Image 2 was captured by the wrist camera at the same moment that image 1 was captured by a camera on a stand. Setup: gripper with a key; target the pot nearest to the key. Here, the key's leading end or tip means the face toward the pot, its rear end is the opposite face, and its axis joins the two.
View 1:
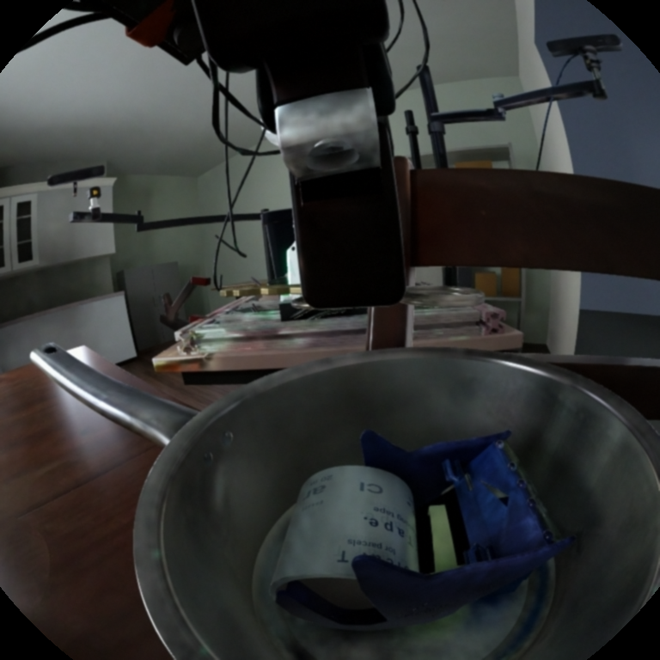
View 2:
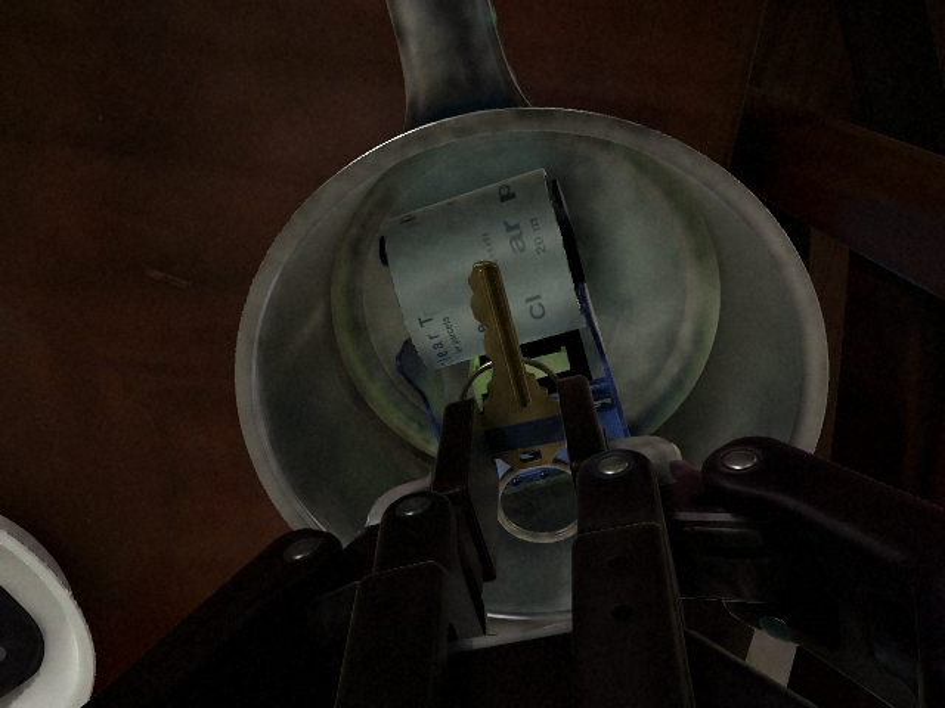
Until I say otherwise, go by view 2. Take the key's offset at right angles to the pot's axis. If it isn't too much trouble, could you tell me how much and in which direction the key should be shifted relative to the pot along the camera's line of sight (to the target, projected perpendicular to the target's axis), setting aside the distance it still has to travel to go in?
9.3 mm away from the camera

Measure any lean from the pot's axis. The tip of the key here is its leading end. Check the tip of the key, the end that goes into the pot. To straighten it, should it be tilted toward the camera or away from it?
Away from it

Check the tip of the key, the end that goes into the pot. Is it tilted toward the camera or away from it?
Toward the camera
